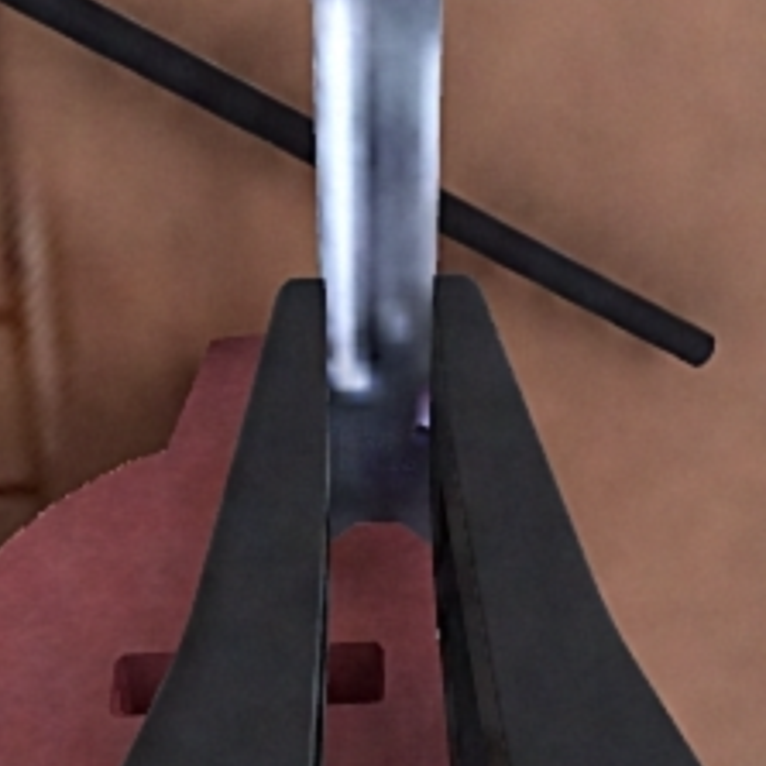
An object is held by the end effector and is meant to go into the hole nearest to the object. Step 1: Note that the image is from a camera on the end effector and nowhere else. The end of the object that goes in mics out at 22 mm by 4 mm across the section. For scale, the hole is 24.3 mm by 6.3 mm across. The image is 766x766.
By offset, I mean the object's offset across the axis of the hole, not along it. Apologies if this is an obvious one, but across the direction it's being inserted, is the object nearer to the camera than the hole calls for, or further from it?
further
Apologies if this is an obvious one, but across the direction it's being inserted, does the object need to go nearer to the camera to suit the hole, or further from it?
nearer
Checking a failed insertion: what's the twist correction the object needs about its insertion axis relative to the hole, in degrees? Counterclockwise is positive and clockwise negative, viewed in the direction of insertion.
2.4°
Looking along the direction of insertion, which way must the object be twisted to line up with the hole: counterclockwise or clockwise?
counterclockwise
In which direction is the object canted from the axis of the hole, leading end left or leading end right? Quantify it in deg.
0.9° left
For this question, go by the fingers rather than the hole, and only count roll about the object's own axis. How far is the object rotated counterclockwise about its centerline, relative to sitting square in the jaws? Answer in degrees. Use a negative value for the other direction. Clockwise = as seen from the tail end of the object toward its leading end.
-2.8
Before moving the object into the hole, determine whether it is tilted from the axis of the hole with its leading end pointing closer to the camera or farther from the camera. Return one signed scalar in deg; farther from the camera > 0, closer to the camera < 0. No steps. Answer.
-2.5
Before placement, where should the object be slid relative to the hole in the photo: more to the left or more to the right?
It should be slid more to the left.
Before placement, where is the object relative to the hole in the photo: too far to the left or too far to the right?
It's too far to the right.
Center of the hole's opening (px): (248, 678)
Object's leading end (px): (378, 624)
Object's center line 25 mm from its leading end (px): (378, 421)
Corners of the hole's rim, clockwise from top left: (115, 654), (383, 640), (385, 702), (107, 717)
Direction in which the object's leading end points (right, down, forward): [-0.02, 0.86, 0.52]
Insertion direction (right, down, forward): [-0.01, 0.83, 0.55]
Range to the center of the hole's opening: 15.8 cm
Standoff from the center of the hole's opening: 3.7 mm
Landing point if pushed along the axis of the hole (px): (379, 650)
